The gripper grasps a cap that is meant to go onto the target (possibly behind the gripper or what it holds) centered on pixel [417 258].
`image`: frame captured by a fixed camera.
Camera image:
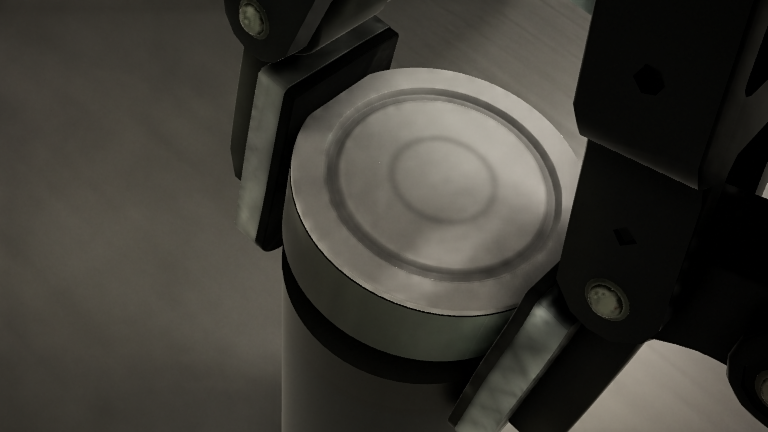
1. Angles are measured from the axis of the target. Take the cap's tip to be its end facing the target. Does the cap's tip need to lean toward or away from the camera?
It needs to lean away from the camera.
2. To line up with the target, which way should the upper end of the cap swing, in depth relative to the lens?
Toward the lens
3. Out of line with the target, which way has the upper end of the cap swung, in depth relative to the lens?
Away from the lens
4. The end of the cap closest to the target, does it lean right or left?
It leans left.
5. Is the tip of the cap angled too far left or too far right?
Too far left
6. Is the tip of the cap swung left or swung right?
It's swung left.
